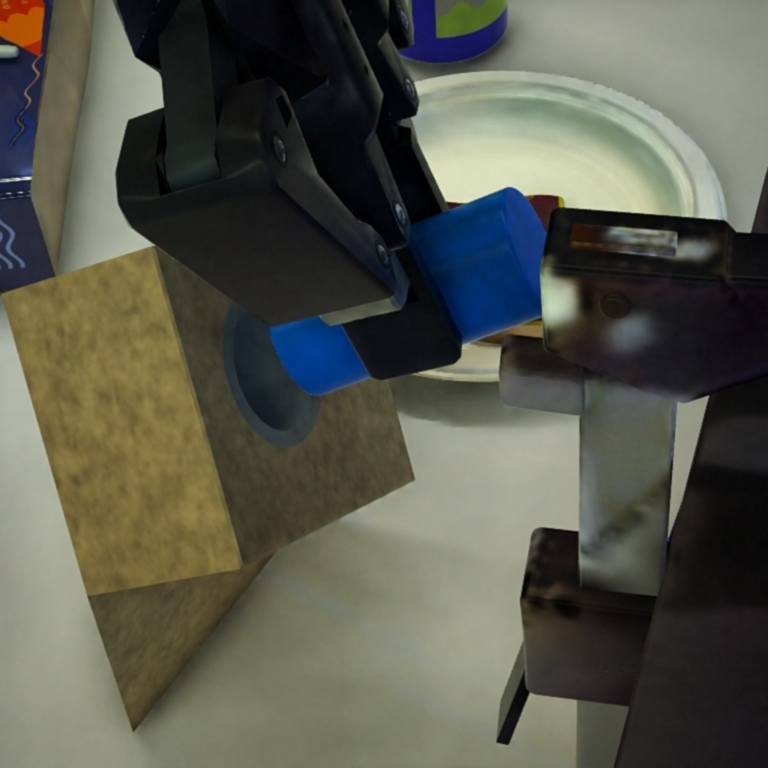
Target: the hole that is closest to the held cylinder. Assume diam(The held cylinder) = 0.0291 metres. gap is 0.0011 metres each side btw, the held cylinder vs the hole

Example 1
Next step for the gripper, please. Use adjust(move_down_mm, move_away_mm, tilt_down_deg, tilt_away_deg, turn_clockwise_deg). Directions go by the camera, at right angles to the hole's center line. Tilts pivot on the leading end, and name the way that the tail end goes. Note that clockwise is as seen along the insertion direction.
adjust(5.0, 2.7, 5, -7, 0)
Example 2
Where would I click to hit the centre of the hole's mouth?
(273, 365)
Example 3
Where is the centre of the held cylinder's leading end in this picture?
(298, 337)
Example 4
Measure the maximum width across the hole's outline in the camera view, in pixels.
132
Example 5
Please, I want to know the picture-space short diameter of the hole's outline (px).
74
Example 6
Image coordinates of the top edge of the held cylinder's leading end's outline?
(277, 278)
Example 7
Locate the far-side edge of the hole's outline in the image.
(308, 356)
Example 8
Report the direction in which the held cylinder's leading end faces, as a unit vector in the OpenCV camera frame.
[-0.87, 0.31, 0.39]
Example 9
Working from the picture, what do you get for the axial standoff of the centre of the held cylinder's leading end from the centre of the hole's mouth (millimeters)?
10
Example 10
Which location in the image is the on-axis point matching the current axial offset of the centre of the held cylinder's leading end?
(309, 356)
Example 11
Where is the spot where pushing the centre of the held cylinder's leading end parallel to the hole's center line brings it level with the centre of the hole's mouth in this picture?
(262, 346)
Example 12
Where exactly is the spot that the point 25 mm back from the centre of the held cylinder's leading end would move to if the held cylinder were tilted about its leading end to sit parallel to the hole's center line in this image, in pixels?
(389, 313)
